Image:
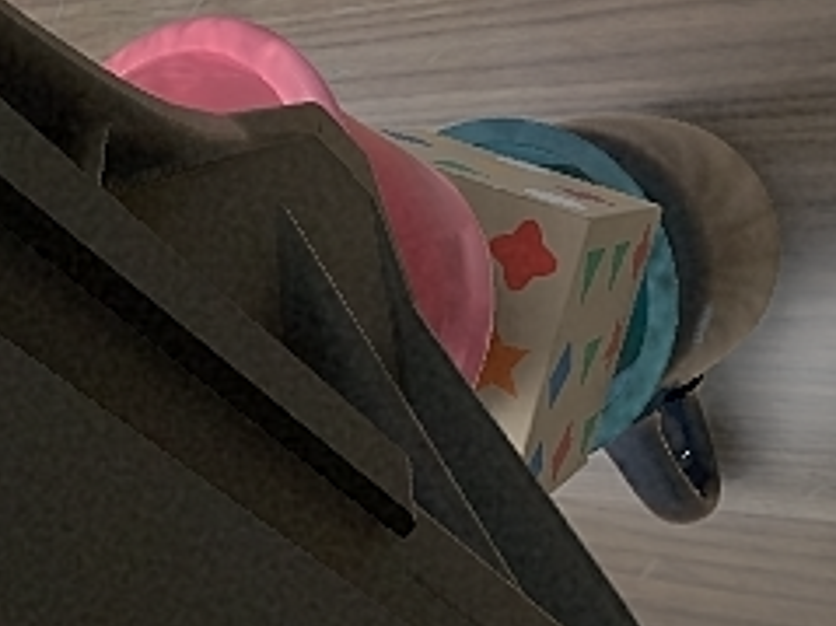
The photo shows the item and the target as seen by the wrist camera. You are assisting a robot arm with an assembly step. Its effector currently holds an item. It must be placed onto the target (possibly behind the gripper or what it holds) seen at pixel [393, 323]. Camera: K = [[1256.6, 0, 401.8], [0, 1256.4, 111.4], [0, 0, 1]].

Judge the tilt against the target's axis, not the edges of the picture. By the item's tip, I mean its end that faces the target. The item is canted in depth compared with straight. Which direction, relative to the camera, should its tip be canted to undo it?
Away from the camera
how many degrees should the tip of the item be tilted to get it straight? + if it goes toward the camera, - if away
-10.6°
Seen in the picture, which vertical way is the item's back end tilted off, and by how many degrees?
Up, 18.2°
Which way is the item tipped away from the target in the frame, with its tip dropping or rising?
dropping
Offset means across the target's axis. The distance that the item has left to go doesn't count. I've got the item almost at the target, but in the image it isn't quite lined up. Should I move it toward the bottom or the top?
bottom
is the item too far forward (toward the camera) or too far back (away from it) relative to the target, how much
too far forward, 1.9 mm
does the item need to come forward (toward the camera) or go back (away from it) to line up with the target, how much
back, 1.9 mm
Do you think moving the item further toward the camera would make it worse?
Yes
